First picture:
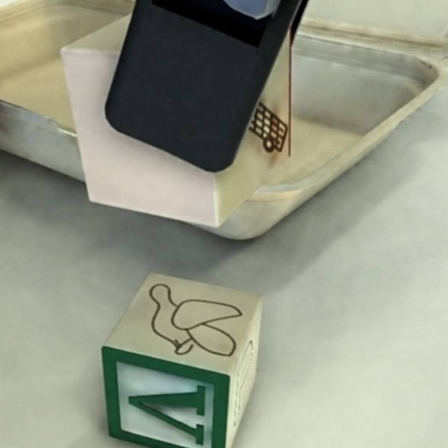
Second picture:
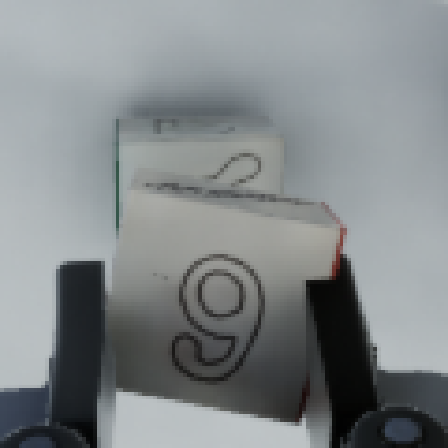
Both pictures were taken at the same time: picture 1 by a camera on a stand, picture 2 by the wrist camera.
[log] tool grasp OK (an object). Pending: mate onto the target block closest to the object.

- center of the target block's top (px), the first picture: [185, 319]
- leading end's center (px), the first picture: [191, 179]
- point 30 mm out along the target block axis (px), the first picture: [187, 203]
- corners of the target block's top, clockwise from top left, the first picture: [149, 270], [265, 293], [230, 377], [99, 347]
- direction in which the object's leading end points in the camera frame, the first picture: [0.12, 0.78, 0.62]
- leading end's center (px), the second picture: [210, 271]
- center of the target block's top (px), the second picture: [199, 218]
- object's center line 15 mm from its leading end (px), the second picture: [214, 288]
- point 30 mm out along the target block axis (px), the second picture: [207, 259]
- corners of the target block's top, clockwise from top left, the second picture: [113, 140], [285, 136], [283, 293], [117, 296]
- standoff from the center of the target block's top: 35.3 mm
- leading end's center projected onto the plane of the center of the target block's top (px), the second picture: [201, 221]
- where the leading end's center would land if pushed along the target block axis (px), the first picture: [189, 319]

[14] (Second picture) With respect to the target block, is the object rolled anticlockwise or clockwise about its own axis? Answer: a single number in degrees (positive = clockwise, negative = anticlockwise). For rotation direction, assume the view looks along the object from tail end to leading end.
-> 12.2

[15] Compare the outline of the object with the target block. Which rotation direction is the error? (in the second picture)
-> Clockwise

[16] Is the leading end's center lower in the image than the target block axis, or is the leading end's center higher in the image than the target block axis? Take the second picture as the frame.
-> lower

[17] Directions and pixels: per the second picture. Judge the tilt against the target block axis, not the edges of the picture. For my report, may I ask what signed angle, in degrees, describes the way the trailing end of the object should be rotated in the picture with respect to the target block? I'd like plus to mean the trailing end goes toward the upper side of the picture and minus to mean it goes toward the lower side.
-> -5.7°

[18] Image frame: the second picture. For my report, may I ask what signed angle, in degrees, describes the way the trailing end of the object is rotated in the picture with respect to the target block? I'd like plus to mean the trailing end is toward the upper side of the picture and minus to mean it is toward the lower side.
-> +5.7°

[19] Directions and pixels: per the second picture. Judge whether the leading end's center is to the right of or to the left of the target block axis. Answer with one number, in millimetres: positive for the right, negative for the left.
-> 0.2
